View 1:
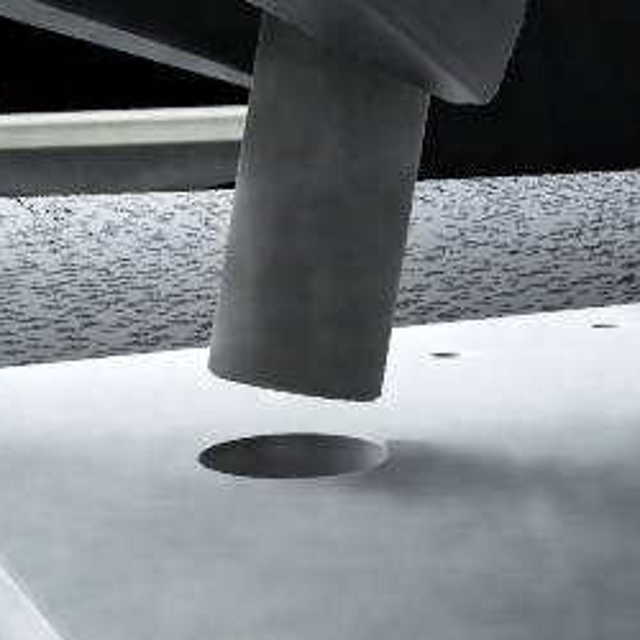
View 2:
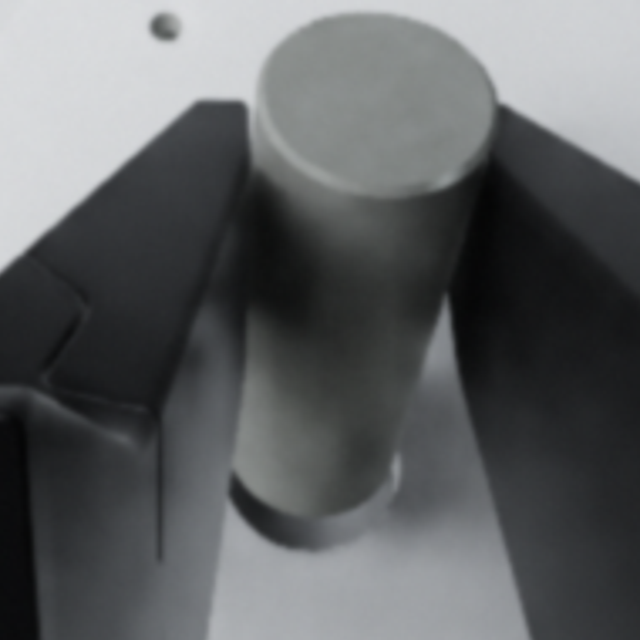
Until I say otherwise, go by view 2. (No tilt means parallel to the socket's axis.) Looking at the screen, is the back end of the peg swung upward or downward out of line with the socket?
upward

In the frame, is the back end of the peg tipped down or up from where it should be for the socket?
up

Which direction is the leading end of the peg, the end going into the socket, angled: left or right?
left

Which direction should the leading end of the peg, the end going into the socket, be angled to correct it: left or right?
right
